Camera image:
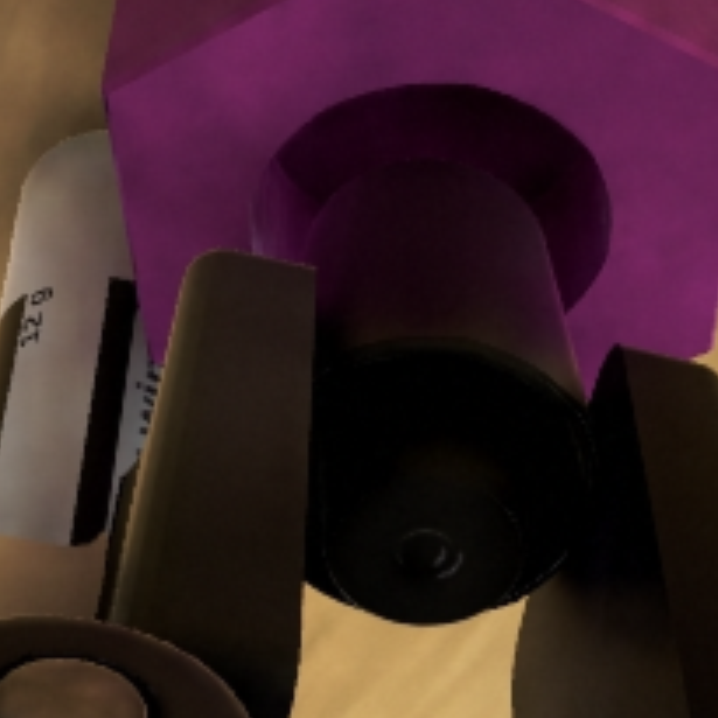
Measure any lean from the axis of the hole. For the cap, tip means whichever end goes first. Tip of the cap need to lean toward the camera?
Yes
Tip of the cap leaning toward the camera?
No
